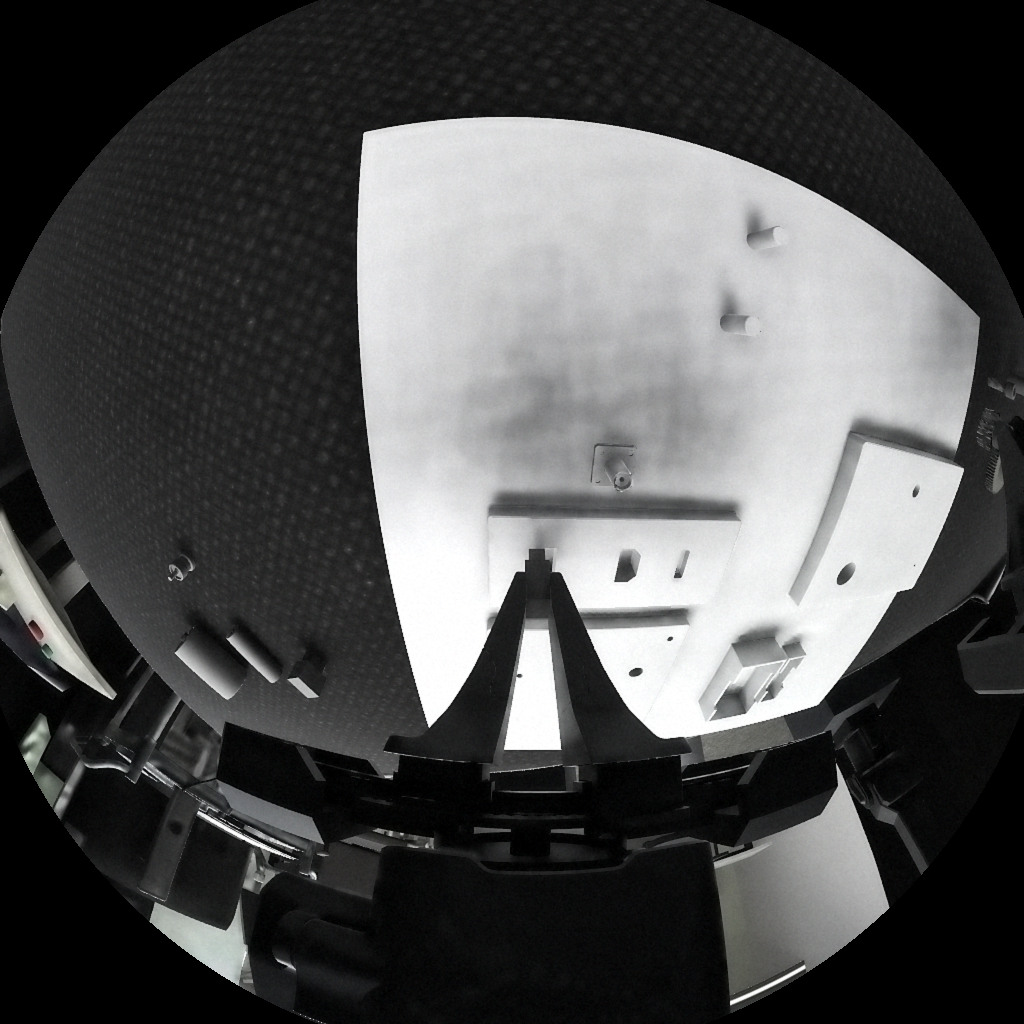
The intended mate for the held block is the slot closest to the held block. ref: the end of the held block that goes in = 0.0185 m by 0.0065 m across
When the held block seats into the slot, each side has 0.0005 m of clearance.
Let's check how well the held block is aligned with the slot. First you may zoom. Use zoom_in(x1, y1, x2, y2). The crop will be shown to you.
zoom_in(480, 500, 620, 640)
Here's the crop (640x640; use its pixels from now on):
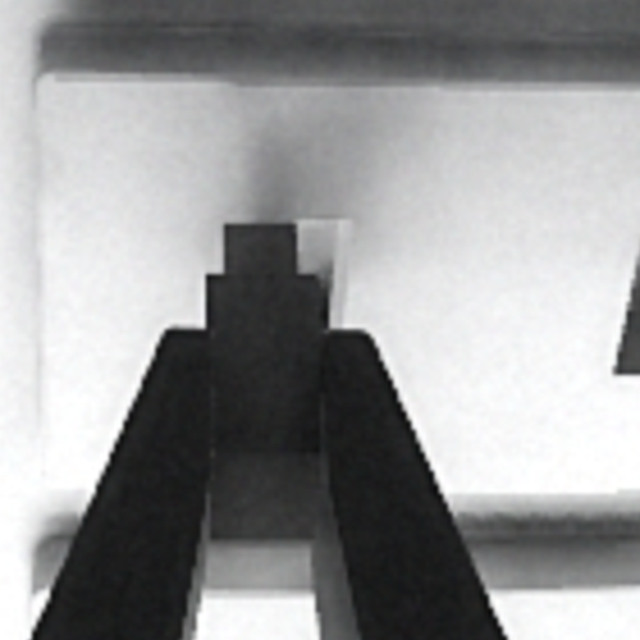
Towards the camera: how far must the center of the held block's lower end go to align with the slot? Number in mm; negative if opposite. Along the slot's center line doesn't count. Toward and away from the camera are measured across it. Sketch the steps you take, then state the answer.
Leading end at (258,305), slot at (306,303)
Gap along the axis ≈ 5.6 mm
Pushed straight in, it lands at (256,270)
Its miss has a component of 37.8 px towards the camera
Scale that way ≈ 8.42 px/mm
Offset = 37.8 / 8.42 = 4.5 mm
Answer: -4.5
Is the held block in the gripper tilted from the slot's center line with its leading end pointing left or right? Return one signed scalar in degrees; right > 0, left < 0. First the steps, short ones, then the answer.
Leading end at (258,305)
20 mm back along its center line: (263,450)
If it were straight, that would be at (268,449)
The difference has a component of 5.2 px left
At about 12.11 px/mm, that's 5.2 / 12.11 = 0.4 mm
Its rear end leans asin(0.4 / 20) = 1° that way, so its leading end points right
Answer: +1
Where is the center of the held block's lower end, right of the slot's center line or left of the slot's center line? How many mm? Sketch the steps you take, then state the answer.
Leading end at (258,305), slot at (306,303)
Gap along the axis ≈ 5.6 mm
Pushed straight in, it lands at (256,270)
Its miss has a component of 46.8 px left
Scale that way ≈ 10.48 px/mm
Offset = 46.8 / 10.48 = 4.5 mm
Answer: 4.5 mm left
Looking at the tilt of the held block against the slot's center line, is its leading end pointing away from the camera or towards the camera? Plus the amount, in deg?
0°
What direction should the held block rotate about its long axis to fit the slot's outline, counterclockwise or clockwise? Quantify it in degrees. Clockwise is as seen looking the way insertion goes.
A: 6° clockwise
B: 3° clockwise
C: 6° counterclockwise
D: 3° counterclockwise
B
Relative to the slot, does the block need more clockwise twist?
Yes.
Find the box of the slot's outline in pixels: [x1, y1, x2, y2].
[261, 218, 354, 382]
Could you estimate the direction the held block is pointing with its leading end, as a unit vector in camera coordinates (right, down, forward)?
[0.03, -0.48, 0.88]
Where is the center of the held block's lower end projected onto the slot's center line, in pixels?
(310,339)
